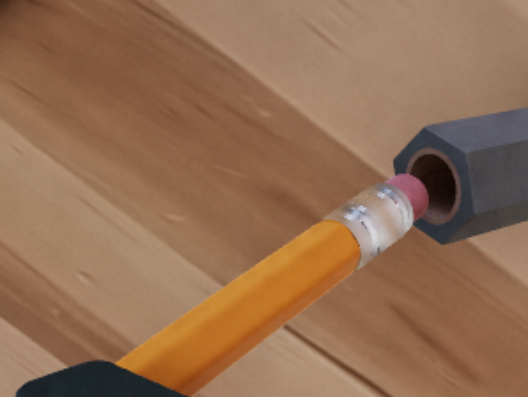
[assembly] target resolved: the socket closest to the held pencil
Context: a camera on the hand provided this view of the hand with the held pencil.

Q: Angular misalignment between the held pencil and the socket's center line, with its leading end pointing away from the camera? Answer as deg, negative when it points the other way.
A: 9.9
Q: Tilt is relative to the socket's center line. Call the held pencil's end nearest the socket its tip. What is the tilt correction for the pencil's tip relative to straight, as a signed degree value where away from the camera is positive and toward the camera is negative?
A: -9.9°
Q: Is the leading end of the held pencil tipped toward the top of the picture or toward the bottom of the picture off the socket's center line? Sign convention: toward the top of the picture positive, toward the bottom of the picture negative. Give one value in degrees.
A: 13.3
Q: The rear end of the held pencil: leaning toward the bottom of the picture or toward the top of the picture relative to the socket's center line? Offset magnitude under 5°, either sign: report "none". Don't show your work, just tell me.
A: Down
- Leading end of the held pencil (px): (410, 194)
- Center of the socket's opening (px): (432, 186)
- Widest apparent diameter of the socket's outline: 65 px
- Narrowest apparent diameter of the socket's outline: 46 px
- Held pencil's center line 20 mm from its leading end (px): (328, 253)
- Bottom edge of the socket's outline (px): (440, 218)
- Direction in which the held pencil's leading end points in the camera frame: [0.43, -0.43, 0.80]
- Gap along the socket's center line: 4.7 mm
